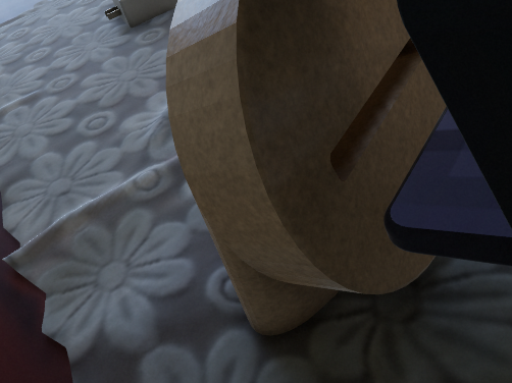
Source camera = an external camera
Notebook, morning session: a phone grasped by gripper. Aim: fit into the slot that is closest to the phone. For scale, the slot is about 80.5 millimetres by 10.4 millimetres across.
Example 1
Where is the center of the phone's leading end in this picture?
(432, 137)
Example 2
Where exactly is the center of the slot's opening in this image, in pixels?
(386, 93)
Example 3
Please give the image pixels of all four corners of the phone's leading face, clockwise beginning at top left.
(469, 59), (473, 78), (383, 239), (375, 218)
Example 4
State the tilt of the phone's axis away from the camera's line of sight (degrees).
68
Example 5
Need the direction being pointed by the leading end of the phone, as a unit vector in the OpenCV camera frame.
[-0.69, -0.07, 0.72]
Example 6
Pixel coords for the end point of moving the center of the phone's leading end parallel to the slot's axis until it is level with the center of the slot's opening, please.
(356, 148)
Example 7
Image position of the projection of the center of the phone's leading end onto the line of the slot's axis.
(459, 76)
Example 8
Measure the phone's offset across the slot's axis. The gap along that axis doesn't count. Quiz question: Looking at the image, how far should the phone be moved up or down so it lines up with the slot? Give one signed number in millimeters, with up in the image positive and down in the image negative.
+15.3 mm
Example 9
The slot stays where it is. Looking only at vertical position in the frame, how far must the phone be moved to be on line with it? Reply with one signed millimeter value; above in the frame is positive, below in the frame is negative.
+15.3 mm
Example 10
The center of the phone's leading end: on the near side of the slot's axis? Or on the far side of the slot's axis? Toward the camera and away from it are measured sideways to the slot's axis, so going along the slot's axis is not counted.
Near side
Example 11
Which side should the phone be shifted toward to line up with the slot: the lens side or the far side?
the far side
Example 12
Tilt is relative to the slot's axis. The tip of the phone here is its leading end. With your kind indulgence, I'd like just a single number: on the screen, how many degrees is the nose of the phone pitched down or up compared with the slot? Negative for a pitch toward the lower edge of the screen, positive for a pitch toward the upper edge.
+6°
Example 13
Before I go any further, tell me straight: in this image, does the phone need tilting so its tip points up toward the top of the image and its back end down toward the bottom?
No
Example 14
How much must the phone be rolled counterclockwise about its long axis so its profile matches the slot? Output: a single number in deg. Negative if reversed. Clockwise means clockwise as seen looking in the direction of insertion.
1
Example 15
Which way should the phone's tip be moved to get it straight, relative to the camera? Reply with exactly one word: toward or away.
away
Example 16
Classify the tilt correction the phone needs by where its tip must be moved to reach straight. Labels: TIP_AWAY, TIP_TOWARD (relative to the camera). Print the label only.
TIP_AWAY
